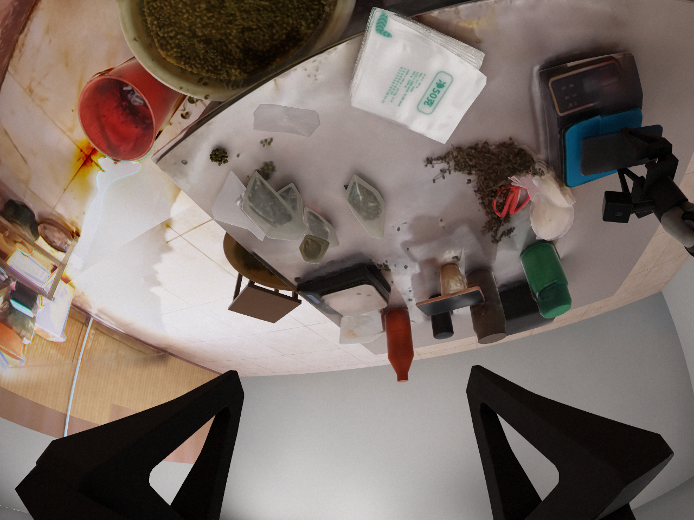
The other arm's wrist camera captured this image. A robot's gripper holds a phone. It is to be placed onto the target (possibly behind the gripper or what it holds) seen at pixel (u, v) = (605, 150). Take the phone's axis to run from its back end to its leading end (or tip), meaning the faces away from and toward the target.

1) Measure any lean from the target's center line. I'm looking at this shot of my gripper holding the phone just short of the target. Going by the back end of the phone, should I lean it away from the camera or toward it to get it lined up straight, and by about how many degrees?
Away from the camera, 7°
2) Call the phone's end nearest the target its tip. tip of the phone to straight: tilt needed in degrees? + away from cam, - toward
-7°
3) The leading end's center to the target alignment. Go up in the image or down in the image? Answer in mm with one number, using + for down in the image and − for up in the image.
25.9
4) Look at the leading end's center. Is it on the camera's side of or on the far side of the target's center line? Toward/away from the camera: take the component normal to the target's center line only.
Camera's side
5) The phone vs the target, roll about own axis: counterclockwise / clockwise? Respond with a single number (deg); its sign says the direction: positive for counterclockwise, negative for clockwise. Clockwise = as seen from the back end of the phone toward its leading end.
0
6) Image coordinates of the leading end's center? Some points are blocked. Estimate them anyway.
[621, 148]
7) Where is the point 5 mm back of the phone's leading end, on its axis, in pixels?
[622, 150]
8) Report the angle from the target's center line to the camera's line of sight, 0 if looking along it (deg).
54°
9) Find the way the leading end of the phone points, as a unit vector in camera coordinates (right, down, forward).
[0.13, -0.83, 0.55]
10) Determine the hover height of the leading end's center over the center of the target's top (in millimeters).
29.2 mm
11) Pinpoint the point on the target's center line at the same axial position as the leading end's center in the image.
[614, 160]
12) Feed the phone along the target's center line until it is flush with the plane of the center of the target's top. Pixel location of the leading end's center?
[612, 137]
